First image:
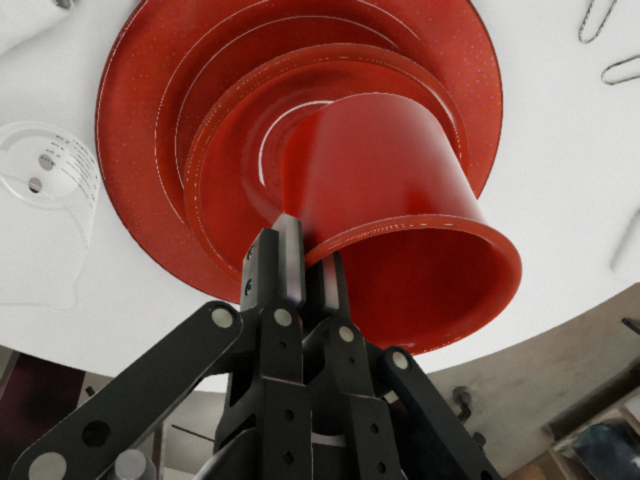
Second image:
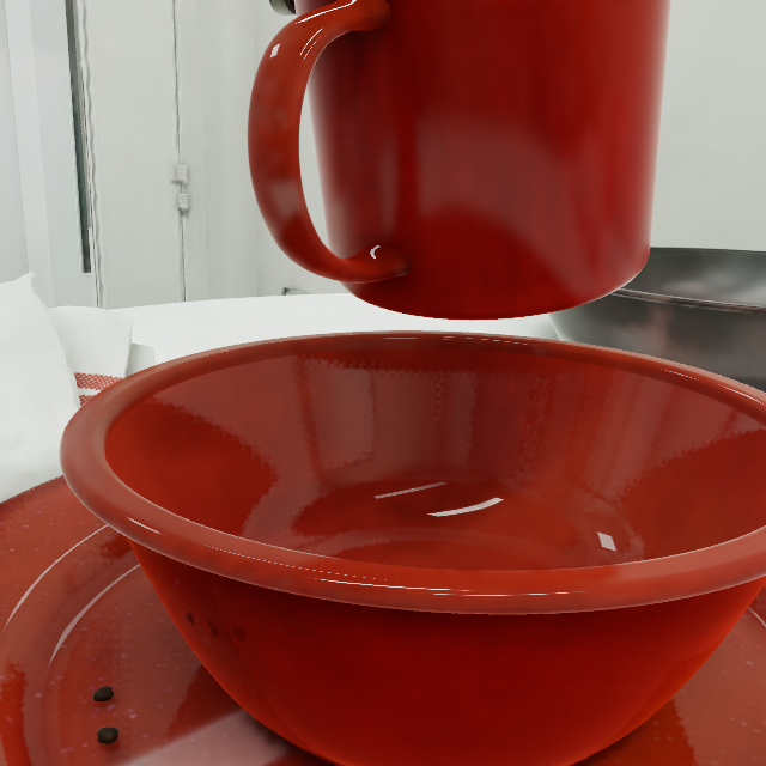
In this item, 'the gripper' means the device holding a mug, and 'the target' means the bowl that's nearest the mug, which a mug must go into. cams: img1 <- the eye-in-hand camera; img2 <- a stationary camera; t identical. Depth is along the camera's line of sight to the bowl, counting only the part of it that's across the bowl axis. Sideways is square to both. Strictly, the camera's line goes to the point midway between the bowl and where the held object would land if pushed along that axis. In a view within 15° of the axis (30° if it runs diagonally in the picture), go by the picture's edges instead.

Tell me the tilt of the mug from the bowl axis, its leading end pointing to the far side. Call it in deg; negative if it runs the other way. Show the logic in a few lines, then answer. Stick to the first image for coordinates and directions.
If it were straight, the mug would be seen about 31° from end-on
It's seen about 41° from end-on
Its tail end leans 41 - 31 = 10° to the far side, so its leading end points to the near side
Answer: -10
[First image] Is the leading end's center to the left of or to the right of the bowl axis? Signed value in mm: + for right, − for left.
22.2
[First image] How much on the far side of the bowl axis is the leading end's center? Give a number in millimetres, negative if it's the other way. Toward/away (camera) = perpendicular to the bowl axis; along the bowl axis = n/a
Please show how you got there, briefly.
The first image: leading end at (363, 163), bowl at (332, 195)
The second image: leading end at (486, 258), bowl at (444, 409)
Let g be the gap along the axis, d the offset away from the first image's camera, and s the offset to the right in the first image
s ≈ 22.2 mm
In the first image it looks -7.9 mm out along the axis: 0.54 g + 0.84 d - 0.06 s = -7.9
In the second image it looks 39.3 mm out along the axis: 0.95 g - 0.27 d + 0.13 s = 39.3
Solving: g = 30.5 mm, d = -27.4 mm
Answer: -27.4
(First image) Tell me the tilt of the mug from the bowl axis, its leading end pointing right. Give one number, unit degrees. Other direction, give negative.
11
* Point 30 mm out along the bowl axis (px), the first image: (344, 223)
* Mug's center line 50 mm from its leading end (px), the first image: (382, 241)
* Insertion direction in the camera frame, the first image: [-0.20, -0.57, 0.80]
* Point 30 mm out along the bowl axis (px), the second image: (451, 278)
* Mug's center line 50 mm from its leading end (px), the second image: (480, 51)
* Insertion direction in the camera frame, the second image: [-0.03, 0.96, 0.27]
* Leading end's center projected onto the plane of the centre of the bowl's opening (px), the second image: (479, 372)
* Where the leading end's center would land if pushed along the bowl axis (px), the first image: (347, 138)
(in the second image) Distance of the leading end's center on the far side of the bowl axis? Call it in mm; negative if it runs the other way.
34.2
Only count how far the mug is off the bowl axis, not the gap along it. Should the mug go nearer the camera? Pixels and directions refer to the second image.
Yes
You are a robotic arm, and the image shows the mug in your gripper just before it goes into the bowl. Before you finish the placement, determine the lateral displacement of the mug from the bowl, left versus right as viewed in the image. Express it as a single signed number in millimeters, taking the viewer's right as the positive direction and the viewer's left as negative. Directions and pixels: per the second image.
+8.0 mm
